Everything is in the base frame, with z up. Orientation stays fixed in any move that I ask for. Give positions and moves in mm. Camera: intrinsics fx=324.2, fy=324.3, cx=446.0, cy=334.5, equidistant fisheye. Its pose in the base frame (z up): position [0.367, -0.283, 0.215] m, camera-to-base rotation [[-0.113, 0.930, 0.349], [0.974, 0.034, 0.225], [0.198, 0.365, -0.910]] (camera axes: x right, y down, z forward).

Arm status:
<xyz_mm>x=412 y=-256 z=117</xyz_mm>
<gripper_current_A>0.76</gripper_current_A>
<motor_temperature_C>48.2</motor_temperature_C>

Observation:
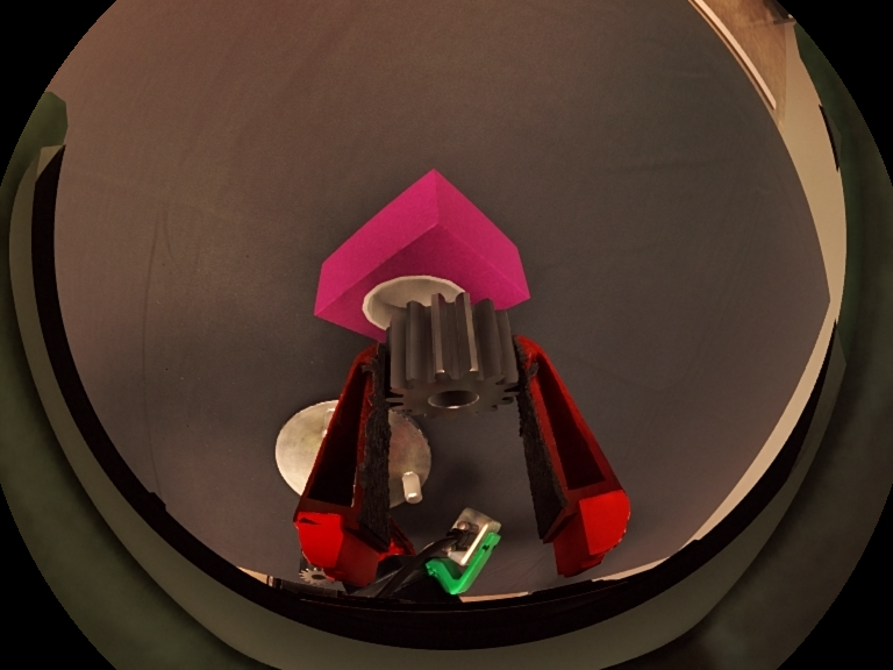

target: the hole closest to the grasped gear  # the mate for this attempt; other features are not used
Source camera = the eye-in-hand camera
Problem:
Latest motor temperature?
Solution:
48.2 C
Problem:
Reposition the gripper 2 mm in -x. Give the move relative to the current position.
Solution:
x=-2 y=0 z=0
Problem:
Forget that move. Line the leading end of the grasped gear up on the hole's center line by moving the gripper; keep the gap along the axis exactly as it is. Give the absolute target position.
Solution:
x=436 y=-262 z=97
